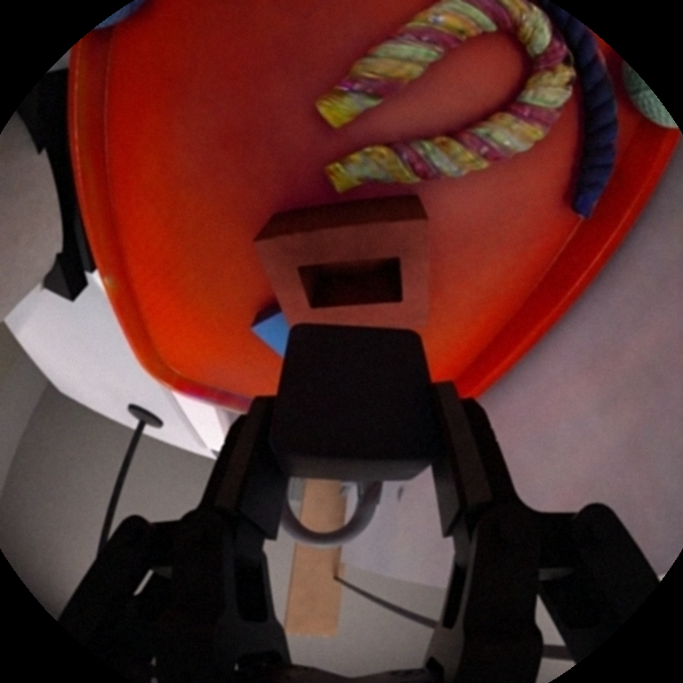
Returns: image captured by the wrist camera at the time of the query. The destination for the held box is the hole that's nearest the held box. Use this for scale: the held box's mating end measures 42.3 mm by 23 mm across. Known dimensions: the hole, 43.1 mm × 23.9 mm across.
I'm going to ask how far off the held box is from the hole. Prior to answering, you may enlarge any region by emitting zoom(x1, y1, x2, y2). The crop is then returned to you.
zoom(170, 200, 520, 550)
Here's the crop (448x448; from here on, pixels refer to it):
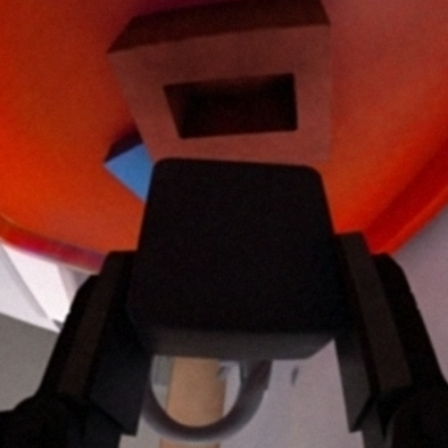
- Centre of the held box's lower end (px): (234, 189)
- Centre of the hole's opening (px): (232, 108)
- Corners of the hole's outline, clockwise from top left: (161, 85), (294, 71), (298, 130), (179, 139)
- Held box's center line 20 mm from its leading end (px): (235, 253)
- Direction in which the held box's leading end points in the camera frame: [0.01, -0.74, 0.68]
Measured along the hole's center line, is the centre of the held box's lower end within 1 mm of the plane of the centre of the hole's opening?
No
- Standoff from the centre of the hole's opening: 33.7 mm
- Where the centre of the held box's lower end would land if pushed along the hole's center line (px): (241, 113)
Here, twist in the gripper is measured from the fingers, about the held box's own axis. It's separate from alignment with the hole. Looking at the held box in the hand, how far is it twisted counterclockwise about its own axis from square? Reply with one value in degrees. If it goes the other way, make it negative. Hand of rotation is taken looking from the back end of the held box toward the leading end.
-14
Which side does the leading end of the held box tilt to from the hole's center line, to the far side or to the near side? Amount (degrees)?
1° to the far side
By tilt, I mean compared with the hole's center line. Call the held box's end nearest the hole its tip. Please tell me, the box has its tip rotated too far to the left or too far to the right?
Too far to the left.
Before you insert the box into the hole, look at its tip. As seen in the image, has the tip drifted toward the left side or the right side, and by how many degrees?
The left side, 5 degrees
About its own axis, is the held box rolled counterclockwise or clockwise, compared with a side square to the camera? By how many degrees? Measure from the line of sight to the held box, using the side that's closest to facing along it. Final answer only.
7° clockwise
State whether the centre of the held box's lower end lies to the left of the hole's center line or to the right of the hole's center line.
Right
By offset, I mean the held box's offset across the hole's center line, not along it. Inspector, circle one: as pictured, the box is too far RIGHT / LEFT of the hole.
Right
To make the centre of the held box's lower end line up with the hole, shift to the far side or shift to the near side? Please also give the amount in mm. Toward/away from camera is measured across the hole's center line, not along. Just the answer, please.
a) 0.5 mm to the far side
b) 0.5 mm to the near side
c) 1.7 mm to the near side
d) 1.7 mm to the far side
c
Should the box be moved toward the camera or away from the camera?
toward the camera
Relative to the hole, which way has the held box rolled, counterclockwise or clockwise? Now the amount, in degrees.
15° clockwise
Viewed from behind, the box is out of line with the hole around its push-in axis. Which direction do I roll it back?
Counterclockwise
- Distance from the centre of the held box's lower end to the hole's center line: 3.6 mm
